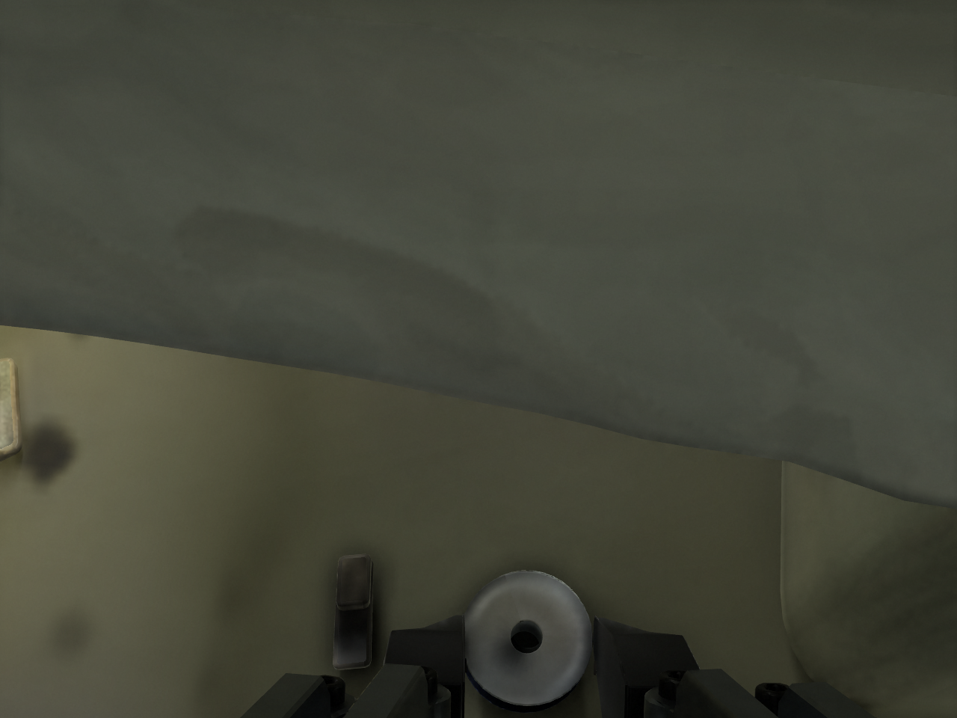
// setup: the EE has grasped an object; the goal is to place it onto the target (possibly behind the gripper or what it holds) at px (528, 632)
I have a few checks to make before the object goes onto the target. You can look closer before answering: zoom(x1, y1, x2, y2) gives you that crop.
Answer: zoom(380, 498, 600, 718)
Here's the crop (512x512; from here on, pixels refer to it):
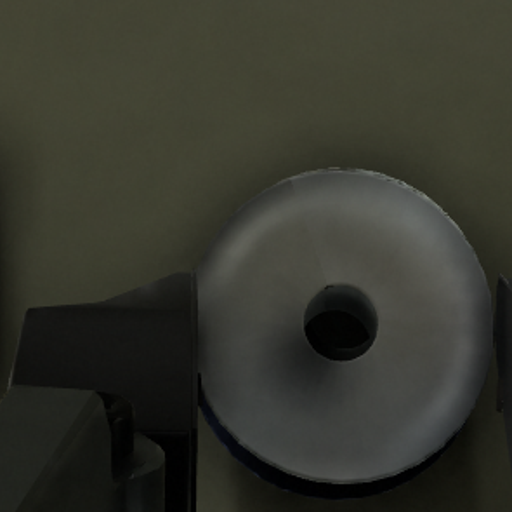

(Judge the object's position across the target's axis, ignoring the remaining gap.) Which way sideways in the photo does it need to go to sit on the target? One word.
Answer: right

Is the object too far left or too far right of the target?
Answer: left

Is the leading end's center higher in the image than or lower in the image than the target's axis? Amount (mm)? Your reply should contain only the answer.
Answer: lower, 3 mm
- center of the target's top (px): (344, 312)
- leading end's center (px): (335, 347)
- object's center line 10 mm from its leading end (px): (340, 324)
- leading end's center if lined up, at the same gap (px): (346, 308)
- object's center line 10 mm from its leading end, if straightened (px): (343, 328)
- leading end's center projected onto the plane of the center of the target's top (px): (333, 350)
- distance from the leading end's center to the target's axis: 3 mm
